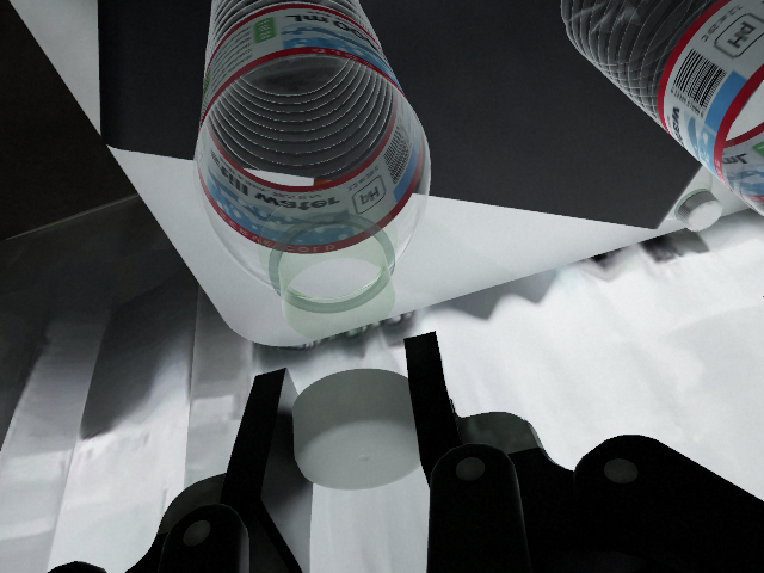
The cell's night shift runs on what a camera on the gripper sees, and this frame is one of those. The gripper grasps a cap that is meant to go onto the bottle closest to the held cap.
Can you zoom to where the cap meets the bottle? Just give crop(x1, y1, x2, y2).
crop(180, 140, 540, 500)
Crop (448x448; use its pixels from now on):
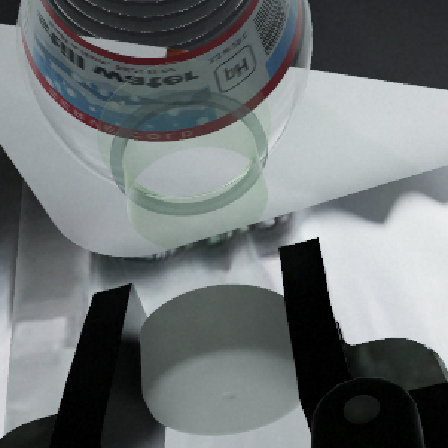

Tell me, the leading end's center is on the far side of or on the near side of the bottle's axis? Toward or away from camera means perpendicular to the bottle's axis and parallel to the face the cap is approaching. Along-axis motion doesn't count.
Far side

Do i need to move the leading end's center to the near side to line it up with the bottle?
Yes

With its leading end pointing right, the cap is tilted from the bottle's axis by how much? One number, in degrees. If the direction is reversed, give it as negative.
3

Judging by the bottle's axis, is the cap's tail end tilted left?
Yes

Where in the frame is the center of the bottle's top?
[190, 160]

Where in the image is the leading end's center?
[222, 336]

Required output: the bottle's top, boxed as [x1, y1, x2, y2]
[109, 95, 267, 217]

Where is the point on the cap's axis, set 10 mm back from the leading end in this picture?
[228, 389]

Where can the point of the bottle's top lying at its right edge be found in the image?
[268, 146]

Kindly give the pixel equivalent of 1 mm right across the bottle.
5.6

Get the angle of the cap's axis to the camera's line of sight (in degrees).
55

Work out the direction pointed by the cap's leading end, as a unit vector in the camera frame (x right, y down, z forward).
[-0.13, -0.68, 0.73]

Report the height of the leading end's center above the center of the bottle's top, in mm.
26.8

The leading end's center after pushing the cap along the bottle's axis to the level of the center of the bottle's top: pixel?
[201, 223]

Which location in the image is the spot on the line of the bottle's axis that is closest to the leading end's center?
[211, 273]
